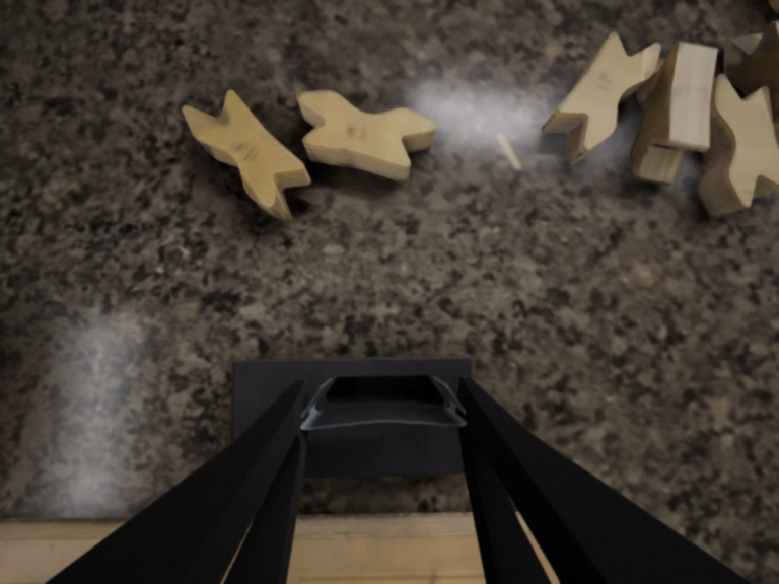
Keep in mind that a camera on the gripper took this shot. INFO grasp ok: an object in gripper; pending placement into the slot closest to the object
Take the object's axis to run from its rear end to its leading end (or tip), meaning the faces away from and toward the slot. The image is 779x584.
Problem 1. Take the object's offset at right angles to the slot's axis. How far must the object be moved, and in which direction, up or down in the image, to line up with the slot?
2.5 mm down

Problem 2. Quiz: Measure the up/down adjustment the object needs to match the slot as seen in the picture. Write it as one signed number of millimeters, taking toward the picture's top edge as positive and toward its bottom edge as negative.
-2.5 mm
